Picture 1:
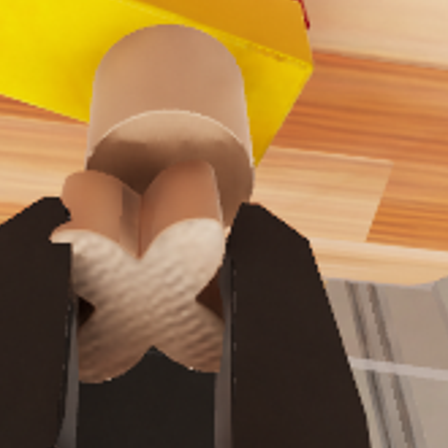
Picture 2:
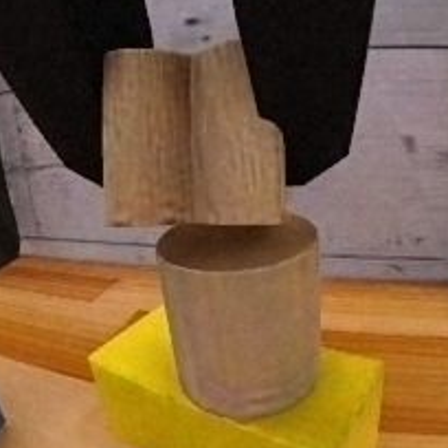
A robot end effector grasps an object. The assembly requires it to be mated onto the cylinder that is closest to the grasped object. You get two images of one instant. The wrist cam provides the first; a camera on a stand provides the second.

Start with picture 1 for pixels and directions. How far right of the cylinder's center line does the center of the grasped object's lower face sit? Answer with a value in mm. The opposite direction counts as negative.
-3

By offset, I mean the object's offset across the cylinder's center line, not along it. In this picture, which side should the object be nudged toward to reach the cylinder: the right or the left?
It should be nudged toward the right.

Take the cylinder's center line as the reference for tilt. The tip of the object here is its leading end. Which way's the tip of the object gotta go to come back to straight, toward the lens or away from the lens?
Toward

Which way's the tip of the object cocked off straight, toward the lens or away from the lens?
Away

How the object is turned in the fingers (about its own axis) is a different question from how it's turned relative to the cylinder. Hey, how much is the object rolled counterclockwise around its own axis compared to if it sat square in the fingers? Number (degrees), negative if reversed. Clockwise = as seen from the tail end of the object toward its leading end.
9.9

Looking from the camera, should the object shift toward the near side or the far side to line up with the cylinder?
Near side
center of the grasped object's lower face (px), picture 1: [148, 236]
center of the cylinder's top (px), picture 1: [169, 183]
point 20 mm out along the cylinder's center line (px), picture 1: [170, 263]
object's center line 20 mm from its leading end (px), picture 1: [147, 290]
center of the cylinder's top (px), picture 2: [236, 234]
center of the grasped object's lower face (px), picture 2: [203, 220]
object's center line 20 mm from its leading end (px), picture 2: [200, 93]
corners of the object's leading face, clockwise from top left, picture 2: [97, 228], [147, 217], [281, 214], [287, 225]
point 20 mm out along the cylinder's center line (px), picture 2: [225, 119]
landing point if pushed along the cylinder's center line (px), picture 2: [207, 251]
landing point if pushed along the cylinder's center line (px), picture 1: [148, 216]
